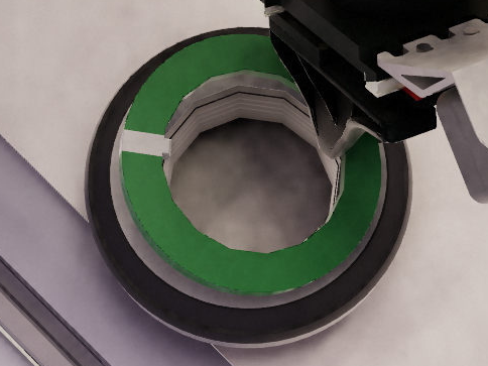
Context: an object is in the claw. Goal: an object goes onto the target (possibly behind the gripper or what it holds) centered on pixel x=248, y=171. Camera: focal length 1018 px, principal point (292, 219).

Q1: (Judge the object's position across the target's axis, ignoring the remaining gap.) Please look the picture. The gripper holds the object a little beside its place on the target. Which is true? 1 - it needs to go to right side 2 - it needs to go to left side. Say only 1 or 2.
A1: 2
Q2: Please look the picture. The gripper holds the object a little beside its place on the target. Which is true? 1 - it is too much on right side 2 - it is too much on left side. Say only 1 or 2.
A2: 1
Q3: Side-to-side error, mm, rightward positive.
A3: 0.8 mm
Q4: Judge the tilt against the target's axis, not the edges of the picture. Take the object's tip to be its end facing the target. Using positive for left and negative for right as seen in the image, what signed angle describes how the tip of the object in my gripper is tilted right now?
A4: 14°
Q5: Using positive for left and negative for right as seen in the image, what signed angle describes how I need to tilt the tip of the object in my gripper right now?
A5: -14°
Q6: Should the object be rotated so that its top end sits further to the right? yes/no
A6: no
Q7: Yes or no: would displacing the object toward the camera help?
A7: No
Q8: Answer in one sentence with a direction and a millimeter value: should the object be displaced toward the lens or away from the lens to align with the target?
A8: It should be displaced 2.8 mm away from the lens.
